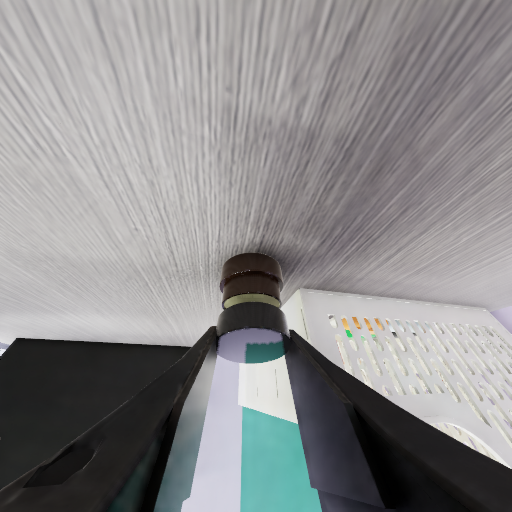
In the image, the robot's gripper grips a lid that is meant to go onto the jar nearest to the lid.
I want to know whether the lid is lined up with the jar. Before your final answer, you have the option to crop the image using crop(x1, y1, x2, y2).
crop(200, 260, 300, 360)
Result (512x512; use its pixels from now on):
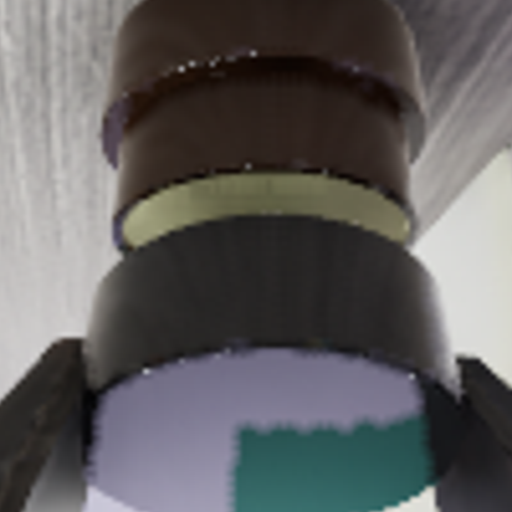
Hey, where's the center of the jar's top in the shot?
(265, 239)
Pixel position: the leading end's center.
(268, 322)
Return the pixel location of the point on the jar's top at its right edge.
(419, 236)
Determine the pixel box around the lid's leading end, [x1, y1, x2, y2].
[91, 211, 442, 408]
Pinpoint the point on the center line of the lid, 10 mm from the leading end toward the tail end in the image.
(268, 401)
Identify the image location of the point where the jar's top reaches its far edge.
(266, 294)
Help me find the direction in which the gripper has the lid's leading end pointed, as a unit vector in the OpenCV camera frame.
[-0.03, -0.59, 0.80]
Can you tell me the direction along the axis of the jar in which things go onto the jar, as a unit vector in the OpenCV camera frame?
[-0.03, -0.76, 0.65]
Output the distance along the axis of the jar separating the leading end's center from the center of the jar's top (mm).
9
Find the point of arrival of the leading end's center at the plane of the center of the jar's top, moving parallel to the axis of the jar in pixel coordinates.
(267, 255)
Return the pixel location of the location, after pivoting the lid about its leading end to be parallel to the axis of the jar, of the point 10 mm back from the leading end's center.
(268, 408)
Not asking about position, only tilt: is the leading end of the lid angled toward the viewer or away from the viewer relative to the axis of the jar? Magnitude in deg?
12.9° away
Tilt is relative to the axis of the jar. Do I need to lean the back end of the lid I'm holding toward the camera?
No.
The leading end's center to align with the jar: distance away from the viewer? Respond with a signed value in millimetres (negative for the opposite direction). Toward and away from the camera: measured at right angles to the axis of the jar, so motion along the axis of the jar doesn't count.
-5
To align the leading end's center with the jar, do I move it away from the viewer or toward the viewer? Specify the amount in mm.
5 mm toward
